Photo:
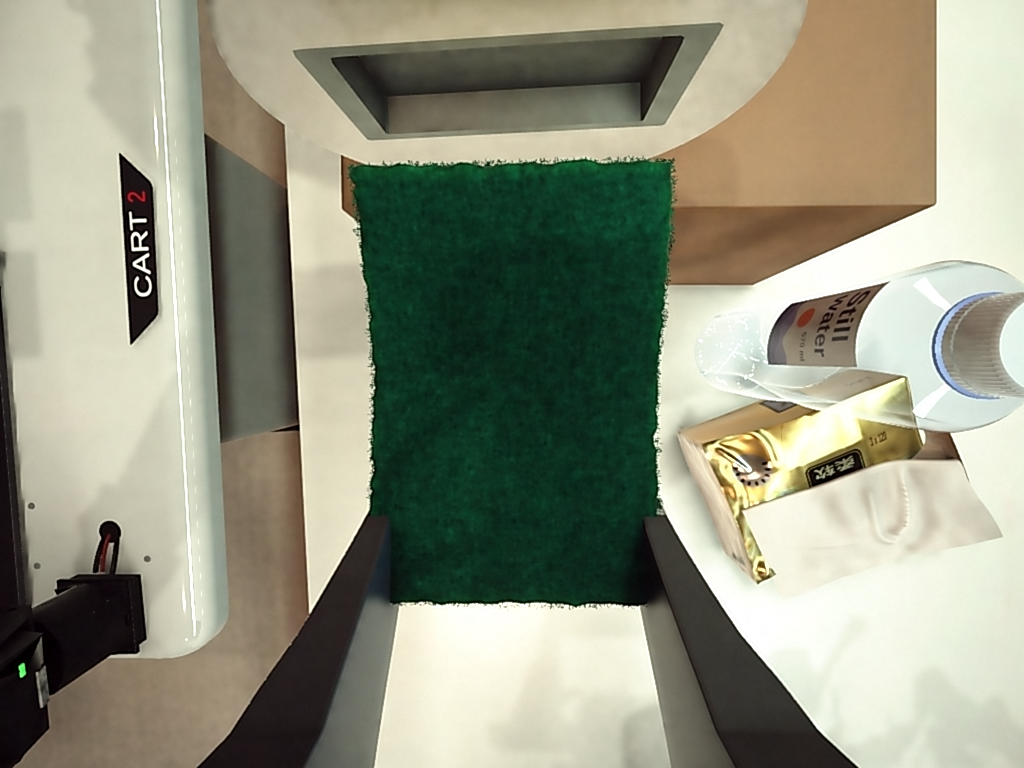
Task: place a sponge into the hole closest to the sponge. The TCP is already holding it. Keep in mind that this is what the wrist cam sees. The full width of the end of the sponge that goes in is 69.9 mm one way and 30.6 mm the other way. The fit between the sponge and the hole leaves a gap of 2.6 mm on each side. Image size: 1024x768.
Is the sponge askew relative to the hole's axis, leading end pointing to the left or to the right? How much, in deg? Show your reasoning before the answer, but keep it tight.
Leading end at (511, 175)
50 mm back along its center line: (513, 384)
If it were straight, that would be at (516, 386)
The difference has a component of 3.0 px to the left
At about 4.06 px/mm, that's 3.0 / 4.06 = 0.7 mm
Its back end leans asin(0.7 / 50) = 1° that way, so its leading end points to the right
Answer: Right, 1°

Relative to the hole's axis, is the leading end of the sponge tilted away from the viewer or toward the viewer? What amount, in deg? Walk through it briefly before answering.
If it were straight, the sponge would be seen about 69° from end-on
It's seen about 75° from end-on
Its back end leans 75 - 69 = 6° away from the viewer, so its leading end points toward the viewer
Answer: Toward, 6°

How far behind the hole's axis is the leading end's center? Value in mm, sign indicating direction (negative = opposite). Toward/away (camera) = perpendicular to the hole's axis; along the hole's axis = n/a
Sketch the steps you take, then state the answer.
Leading end at (511, 175), hole at (508, 93)
Gap along the axis ≈ 21.9 mm
Pushed straight in, it lands at (508, 80)
Its miss has a component of 12.6 px toward the viewer
Scale that way ≈ 2.35 px/mm
Offset = 12.6 / 2.35 = 5.4 mm
Answer: -5.4

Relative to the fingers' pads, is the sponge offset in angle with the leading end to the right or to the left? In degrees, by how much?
0°

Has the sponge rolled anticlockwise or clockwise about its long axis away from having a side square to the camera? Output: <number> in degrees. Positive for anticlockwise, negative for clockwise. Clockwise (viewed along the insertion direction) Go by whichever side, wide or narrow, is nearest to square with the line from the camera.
+2

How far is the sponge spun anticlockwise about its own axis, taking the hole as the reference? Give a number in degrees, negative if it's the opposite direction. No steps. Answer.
-1

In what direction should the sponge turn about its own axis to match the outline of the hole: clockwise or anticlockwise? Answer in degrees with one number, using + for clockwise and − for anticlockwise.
-1

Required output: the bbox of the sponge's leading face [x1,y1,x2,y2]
[343, 151, 677, 193]

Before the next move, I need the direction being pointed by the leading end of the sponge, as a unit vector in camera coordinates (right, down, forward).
[-0.01, -0.99, -0.14]

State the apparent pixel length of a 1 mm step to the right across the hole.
4.1

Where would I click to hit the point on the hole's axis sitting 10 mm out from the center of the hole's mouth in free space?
(509, 134)

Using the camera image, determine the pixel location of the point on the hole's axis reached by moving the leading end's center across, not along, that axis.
(510, 183)
